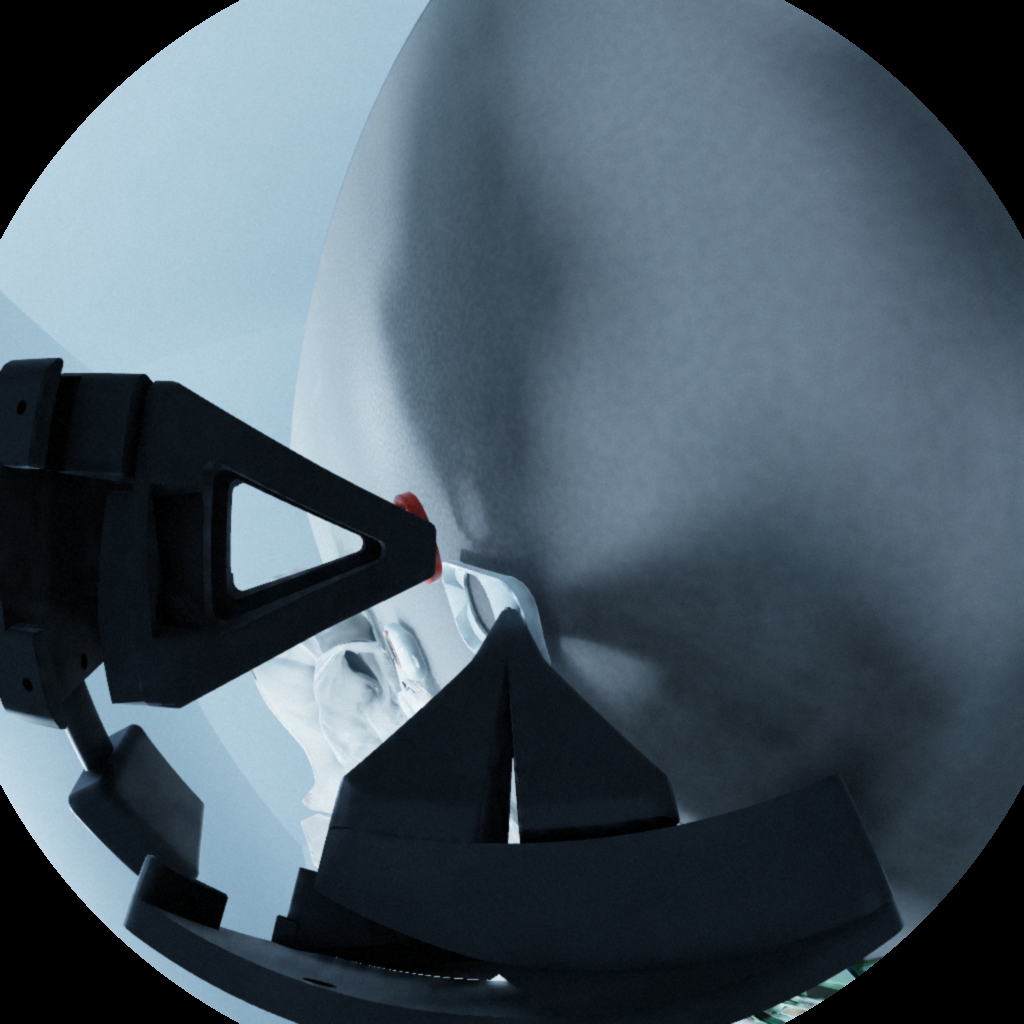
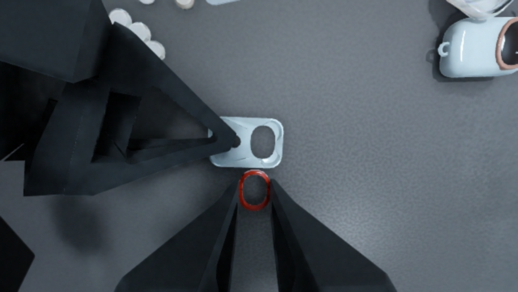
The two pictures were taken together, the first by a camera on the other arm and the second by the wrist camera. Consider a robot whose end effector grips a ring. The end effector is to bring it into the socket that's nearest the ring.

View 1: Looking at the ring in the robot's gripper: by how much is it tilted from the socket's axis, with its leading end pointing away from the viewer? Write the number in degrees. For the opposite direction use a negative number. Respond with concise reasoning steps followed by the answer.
Leading end at (422, 536)
10 mm back along its center line: (392, 547)
If it were straight, that would be at (392, 546)
The difference has a component of 0.0 px toward the viewer
At about 0.86 px/mm, that's 0.0 / 0.86 = 0.0 mm
Its back end leans asin(0.0 / 10) = 0° that way
Final answer: 0
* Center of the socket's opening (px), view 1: (484, 621)
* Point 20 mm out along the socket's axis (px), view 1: (428, 647)
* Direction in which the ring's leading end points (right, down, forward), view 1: [0.80, -0.31, 0.51]
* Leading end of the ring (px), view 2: (254, 189)
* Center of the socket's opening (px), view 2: (245, 143)
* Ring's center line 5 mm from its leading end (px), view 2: (254, 192)
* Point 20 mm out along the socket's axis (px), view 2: (244, 148)
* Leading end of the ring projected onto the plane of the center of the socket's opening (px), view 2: (254, 184)
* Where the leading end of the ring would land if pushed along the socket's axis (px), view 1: (448, 527)

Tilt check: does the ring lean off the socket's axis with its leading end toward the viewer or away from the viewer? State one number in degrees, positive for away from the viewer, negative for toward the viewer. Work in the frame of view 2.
+1

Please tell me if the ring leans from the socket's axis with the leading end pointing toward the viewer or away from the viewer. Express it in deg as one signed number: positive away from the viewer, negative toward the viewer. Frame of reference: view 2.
+1
